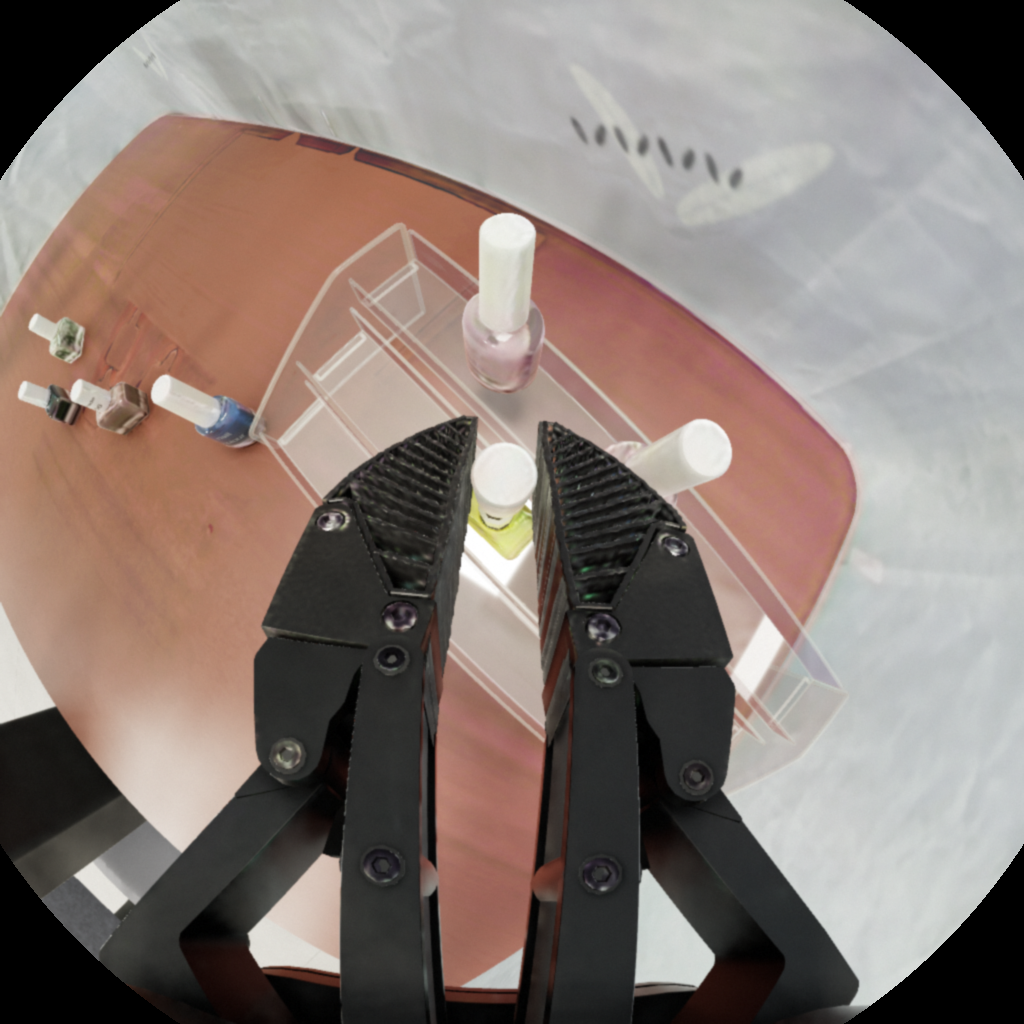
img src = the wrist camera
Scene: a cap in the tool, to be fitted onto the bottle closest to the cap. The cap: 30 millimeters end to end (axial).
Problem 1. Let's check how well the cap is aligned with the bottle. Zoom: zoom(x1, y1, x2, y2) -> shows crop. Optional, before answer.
zoom(450, 440, 550, 540)
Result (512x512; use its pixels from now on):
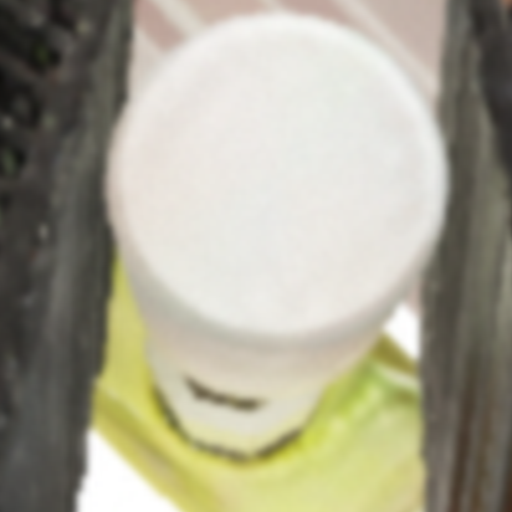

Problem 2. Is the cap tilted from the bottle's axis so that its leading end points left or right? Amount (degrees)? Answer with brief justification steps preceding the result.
Leading end at [264, 264]
30 mm back along its center line: [278, 175]
If it were straight, that would be at [274, 179]
The difference has a component of 4.5 px right
At about 21.98 px/mm, that's 4.5 / 21.98 = 0.2 mm
Its top leans asin(0.2 / 30) = 0° that way
Answer: 0 degrees

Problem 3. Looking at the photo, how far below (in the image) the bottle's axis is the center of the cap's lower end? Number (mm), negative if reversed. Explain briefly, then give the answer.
Leading end at [264, 264], bottle at [240, 337]
Gap along the axis ≈ 6.3 mm
Pushed straight on, it lands at [263, 277]
Its miss has a component of 60.8 px toward the top of the picture
Scale that way ≈ 16.0 px/mm
Offset = 60.8 / 16.0 = 3.8 mm
Answer: -3.8

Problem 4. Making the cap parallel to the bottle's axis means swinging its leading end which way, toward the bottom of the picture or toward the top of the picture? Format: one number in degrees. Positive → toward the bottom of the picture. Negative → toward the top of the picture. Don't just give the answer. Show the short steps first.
Leading end at [264, 264]
30 mm back along its center line: [278, 175]
If it were straight, that would be at [274, 179]
The difference has a component of 4.2 px toward the top of the picture
At about 21.64 px/mm, that's 4.2 / 21.64 = 0.2 mm
Its top leans asin(0.2 / 30) = 0° that way
Answer: 0
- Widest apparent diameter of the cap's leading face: 272 px
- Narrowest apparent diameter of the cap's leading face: 268 px
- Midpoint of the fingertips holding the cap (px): [280, 99]
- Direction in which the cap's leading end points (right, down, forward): [-0.05, 0.09, 1.00]
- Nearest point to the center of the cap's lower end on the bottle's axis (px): [240, 327]
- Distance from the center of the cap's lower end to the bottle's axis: 4.1 mm
